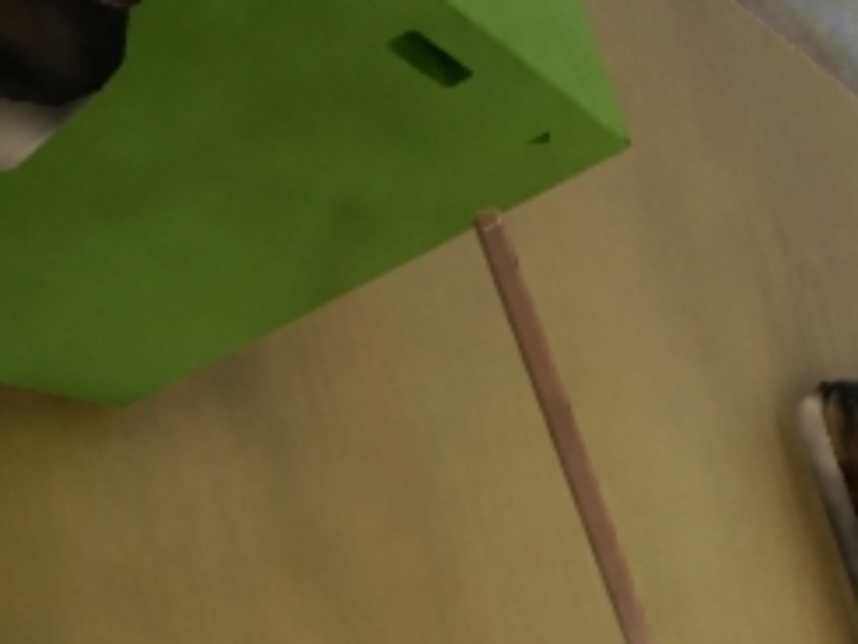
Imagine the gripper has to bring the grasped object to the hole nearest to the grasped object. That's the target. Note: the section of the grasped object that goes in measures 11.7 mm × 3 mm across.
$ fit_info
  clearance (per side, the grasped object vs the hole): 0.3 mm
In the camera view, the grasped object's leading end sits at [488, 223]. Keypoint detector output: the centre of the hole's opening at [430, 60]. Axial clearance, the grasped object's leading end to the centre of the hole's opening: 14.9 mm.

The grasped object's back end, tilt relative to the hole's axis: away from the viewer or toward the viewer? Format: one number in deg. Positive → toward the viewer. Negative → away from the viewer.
-1
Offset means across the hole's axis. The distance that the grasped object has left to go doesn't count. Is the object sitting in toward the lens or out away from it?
out
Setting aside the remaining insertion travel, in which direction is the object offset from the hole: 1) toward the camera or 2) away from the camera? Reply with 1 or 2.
2
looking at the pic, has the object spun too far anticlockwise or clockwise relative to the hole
clockwise
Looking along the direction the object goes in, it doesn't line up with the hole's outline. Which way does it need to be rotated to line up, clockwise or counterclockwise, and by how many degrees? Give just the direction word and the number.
counterclockwise 22
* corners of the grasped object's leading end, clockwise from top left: [466, 207], [495, 198], [508, 239], [482, 248]
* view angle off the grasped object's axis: 69°
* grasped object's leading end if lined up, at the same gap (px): [485, 210]
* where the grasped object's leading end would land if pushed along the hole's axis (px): [435, 77]
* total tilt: 1°
